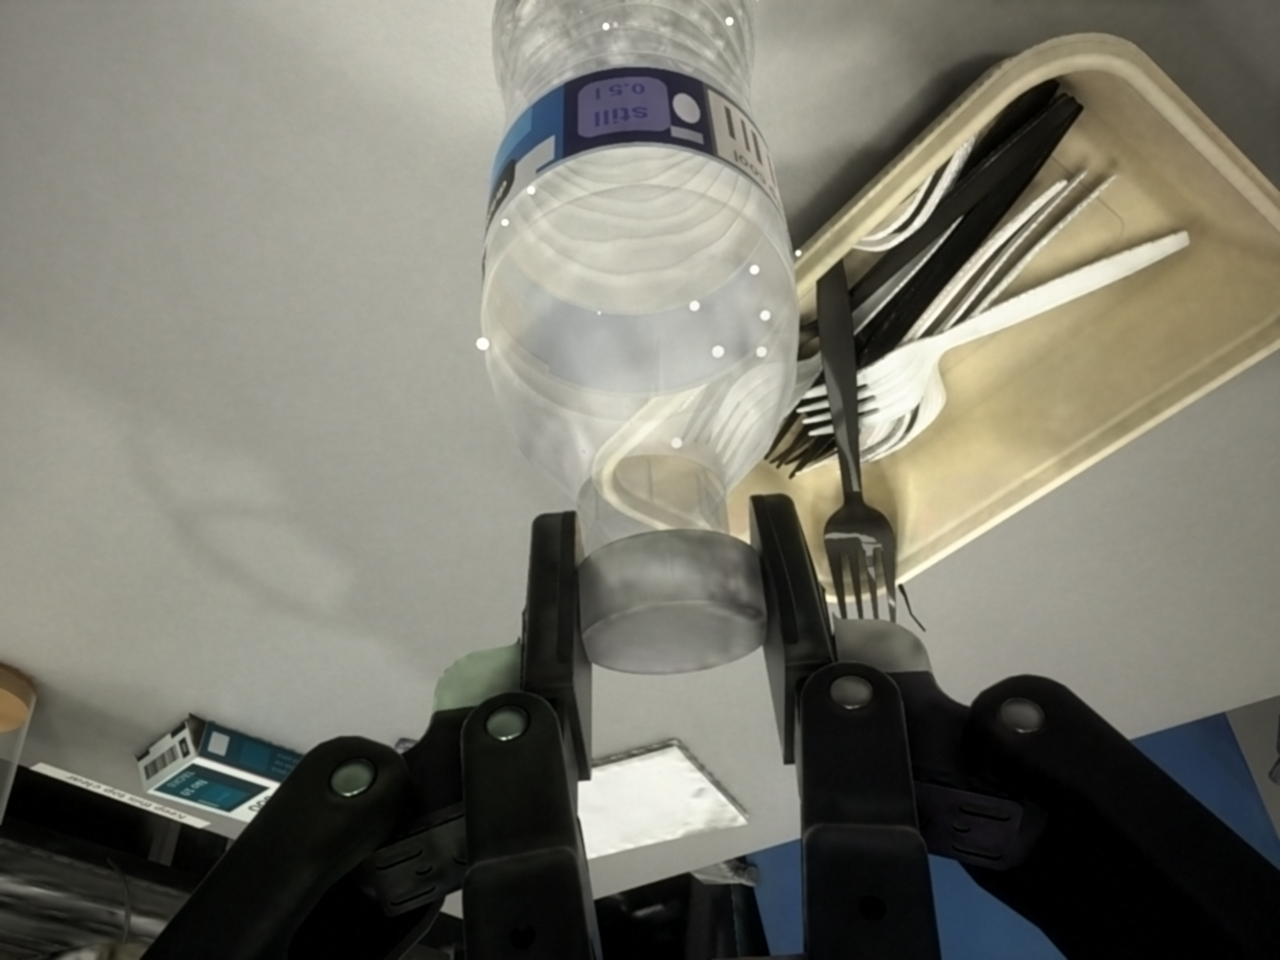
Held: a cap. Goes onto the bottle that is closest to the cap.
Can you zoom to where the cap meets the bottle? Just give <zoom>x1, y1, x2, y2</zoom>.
<zoom>500, 450, 810, 760</zoom>
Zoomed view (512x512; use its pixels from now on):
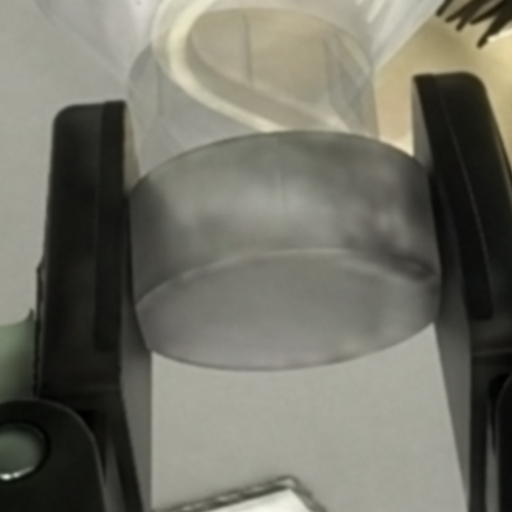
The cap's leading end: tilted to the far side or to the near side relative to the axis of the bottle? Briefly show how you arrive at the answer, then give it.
If it were straight, the cap would be seen about 54° from end-on
It's seen about 64° from end-on
Its tail end leans 64 - 54 = 10° to the far side, so its leading end points to the near side
=> near side
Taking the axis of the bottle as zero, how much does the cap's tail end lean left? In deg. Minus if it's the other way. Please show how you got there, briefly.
Leading end at (277, 199)
10 mm back along its center line: (287, 297)
If it were straight, that would be at (283, 289)
The difference has a component of 2.8 px right
At about 10.98 px/mm, that's 2.8 / 10.98 = 0.3 mm
Its tail end leans asin(0.3 / 10) = 2° that way, so its leading end points left
=> -2
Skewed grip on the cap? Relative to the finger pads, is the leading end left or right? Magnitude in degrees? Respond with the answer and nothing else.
0°
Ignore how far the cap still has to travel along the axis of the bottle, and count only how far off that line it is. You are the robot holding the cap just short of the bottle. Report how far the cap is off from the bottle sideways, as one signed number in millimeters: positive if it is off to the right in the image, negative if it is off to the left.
+1.9 mm
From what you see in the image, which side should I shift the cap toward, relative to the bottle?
The left
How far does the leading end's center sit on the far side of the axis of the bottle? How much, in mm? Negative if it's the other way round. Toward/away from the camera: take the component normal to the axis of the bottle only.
-0.3
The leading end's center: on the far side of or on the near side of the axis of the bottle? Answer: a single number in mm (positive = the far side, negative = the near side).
-0.3
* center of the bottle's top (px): (254, 161)
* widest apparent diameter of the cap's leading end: 314 px
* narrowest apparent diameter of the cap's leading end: 136 px
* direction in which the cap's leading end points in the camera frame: [-0.07, -0.86, 0.51]
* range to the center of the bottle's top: 16.3 cm
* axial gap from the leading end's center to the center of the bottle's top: 4.9 mm
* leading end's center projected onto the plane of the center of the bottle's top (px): (274, 158)
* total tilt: 10°
